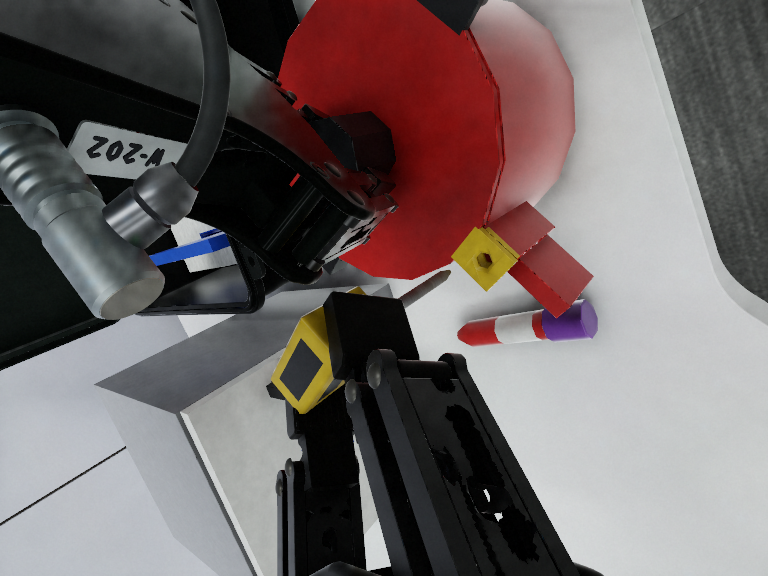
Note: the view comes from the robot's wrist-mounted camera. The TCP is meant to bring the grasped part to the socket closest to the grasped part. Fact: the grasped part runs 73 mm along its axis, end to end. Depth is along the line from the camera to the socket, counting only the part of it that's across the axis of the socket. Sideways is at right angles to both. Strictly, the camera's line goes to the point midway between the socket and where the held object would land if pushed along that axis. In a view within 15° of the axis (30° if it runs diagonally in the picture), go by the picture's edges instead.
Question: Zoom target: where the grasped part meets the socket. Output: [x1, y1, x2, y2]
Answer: [390, 200, 530, 340]
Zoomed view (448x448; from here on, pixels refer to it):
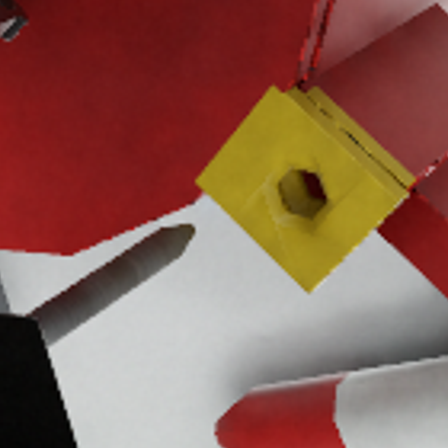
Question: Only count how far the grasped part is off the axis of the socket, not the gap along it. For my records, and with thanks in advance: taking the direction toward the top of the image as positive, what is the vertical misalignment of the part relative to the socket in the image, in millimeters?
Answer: +4 mm
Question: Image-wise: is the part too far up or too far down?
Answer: Too far up
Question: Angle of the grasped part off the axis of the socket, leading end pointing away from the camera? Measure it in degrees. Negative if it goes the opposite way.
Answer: 1
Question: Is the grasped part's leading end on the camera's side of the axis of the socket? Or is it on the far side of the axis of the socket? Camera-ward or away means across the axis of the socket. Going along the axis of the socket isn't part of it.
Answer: Far side
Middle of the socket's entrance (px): (296, 197)
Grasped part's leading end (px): (191, 228)
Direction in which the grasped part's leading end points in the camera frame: [0.61, -0.36, 0.71]
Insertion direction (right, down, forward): [0.61, -0.38, 0.69]
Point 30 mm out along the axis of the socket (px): (164, 294)
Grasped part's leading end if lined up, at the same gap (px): (237, 240)
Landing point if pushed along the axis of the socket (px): (251, 187)
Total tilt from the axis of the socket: 1°
